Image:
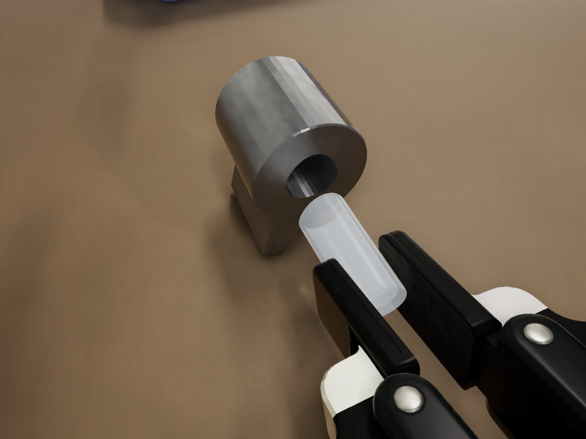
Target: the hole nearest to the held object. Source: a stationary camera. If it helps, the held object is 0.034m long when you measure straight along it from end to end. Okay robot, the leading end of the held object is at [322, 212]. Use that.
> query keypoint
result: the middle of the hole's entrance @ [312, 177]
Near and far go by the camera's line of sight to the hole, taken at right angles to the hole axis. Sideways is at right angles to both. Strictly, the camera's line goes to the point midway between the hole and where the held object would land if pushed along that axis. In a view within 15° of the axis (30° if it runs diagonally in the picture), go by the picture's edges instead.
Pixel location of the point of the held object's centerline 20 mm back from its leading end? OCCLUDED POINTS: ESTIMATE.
[355, 263]

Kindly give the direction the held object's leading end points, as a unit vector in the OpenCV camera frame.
[-0.40, -0.70, 0.59]

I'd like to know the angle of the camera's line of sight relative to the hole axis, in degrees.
51°

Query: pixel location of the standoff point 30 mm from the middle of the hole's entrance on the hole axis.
[357, 250]

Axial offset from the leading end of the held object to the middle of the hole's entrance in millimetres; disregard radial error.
12.5 mm

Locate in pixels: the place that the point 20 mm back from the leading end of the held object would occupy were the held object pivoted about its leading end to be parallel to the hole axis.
[354, 264]

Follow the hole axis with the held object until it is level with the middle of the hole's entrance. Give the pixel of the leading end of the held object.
[305, 184]

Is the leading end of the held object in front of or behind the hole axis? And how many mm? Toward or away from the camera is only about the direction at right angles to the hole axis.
behind, 1.3 mm

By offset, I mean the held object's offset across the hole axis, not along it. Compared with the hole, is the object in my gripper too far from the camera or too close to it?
It's too far from the camera.
